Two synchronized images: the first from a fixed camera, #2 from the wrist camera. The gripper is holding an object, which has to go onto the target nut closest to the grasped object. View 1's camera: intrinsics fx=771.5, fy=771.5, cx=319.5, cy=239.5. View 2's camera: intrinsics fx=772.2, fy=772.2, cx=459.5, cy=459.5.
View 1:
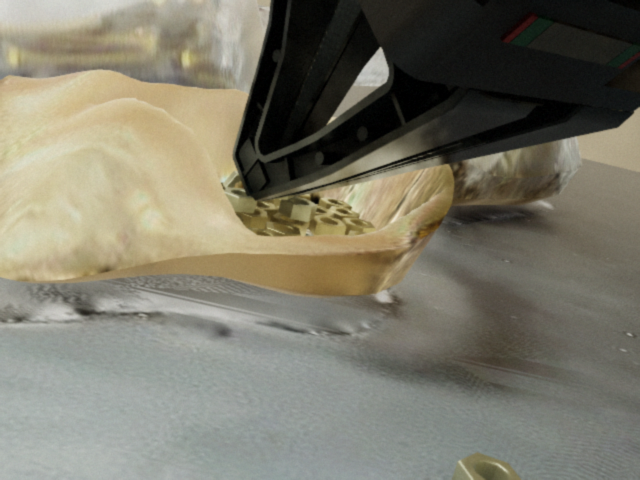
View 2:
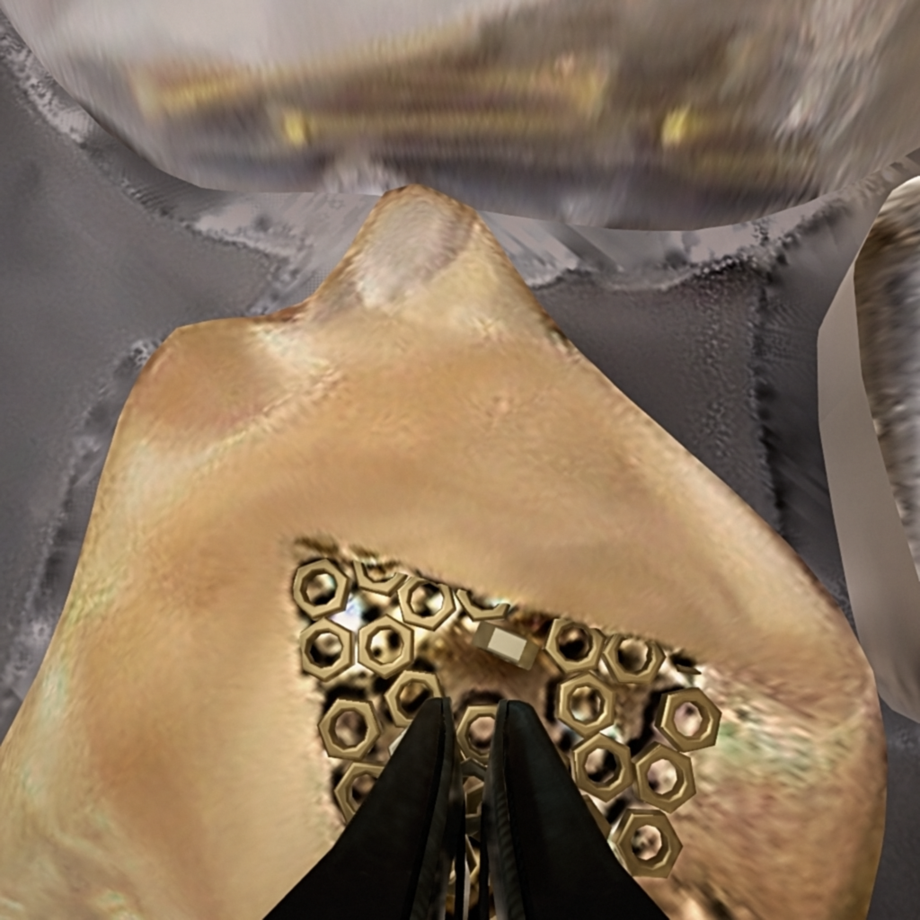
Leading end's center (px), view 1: [275, 195]
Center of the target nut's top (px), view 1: [283, 227]
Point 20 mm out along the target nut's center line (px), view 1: [303, 143]
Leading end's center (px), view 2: [470, 794]
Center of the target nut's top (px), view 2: [443, 861]
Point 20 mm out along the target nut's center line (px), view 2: [439, 906]
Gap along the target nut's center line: 4.7 mm
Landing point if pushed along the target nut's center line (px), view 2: [469, 788]
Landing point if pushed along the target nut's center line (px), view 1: [271, 213]

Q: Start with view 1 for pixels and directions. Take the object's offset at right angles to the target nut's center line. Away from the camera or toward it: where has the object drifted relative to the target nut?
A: Away from it

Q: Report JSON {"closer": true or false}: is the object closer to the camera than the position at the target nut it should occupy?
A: {"closer": false}

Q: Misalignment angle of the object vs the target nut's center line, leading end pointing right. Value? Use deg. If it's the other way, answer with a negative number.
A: +3

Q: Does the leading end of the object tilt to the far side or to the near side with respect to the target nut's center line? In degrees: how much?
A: 2 degrees to the near side

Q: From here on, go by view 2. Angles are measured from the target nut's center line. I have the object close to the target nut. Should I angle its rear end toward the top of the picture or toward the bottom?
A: Bottom

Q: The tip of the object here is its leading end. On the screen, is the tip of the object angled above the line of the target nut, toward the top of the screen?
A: No
